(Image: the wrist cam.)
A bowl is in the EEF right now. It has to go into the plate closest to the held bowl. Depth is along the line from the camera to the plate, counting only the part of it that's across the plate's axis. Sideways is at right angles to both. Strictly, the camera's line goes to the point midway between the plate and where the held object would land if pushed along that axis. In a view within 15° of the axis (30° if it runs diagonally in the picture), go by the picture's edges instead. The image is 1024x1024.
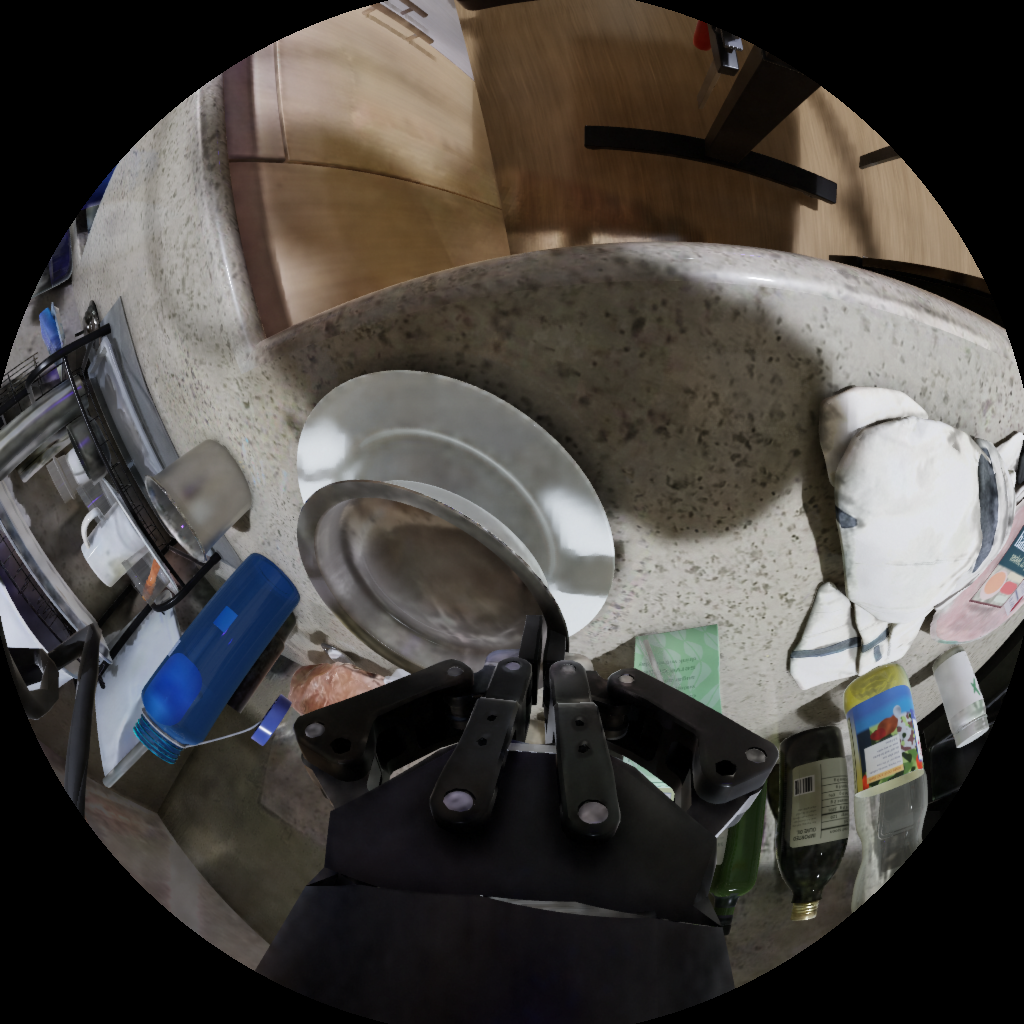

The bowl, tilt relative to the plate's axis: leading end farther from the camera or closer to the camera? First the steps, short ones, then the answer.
If it were straight, the bowl would be seen about 57° from end-on
It's seen about 54° from end-on
Its tail end leans 57 - 54 = 3° closer to the camera, so its leading end points farther from the camera
So: farther

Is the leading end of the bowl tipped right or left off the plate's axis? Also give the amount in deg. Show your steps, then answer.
Leading end at (437, 580)
20 mm back along its center line: (419, 608)
If it were straight, that would be at (419, 610)
The difference has a component of 1.0 px left
At about 2.14 px/mm, that's 1.0 / 2.14 = 0.5 mm
Its tail end leans asin(0.5 / 20) = 1° that way, so its leading end points right
So: right, 1°

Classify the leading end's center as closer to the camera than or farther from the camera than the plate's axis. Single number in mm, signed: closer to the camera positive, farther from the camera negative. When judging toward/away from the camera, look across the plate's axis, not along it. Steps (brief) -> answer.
Leading end at (437, 580), plate at (426, 543)
Gap along the axis ≈ 37.0 mm
Pushed straight in, it lands at (465, 532)
Its miss has a component of 30.4 px closer to the camera
Scale that way ≈ 1.05 px/mm
Offset = 30.4 / 1.05 = 29.0 mm
So: 29.0
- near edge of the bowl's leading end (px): (489, 507)
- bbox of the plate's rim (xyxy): [301, 384, 593, 639]
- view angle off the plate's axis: 53°
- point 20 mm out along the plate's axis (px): (411, 565)
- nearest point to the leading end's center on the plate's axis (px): (397, 586)
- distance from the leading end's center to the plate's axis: 33.0 mm
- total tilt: 4°
